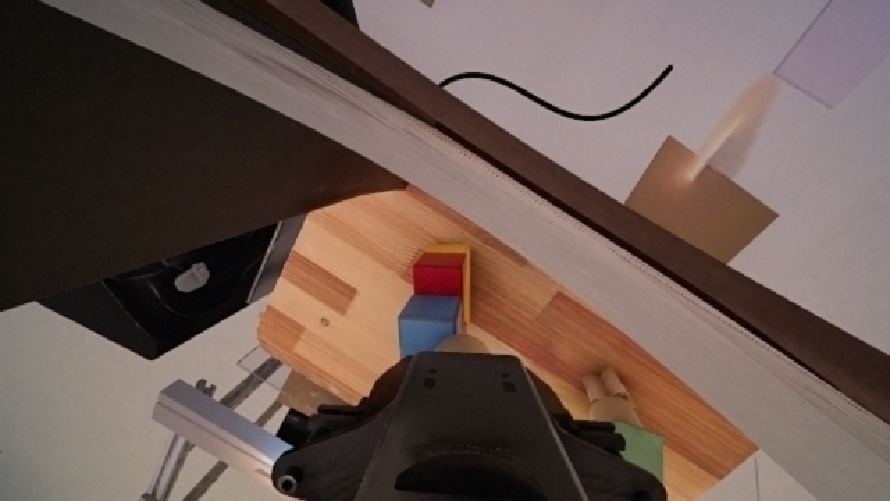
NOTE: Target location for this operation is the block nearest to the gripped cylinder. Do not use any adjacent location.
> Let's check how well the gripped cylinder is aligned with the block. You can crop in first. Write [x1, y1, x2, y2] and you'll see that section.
[360, 230, 590, 460]
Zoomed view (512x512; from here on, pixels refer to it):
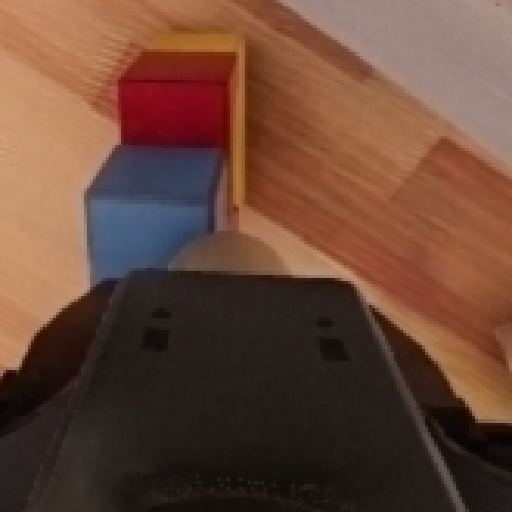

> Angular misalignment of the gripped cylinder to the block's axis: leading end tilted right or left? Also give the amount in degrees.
Left, 3°

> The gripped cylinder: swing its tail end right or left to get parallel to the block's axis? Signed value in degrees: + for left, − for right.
3

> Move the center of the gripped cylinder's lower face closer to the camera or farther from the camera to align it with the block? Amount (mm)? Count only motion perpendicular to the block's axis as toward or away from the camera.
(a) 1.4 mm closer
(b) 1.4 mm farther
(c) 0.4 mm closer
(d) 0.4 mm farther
a

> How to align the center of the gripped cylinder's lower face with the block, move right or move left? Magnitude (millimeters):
Left, 19.6 mm

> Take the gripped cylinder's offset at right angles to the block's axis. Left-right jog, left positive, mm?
19.6 mm

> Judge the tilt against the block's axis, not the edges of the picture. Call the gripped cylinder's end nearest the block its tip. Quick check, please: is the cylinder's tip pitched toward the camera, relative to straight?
No

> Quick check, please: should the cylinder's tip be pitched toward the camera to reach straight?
Yes
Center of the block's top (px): (149, 253)
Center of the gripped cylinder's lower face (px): (228, 294)
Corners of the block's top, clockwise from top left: (81, 192), (213, 200), (215, 313), (89, 303)
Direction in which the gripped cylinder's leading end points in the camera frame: [0.05, -0.07, 1.00]
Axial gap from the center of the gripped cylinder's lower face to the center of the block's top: 4.0 mm
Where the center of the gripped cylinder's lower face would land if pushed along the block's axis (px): (230, 283)
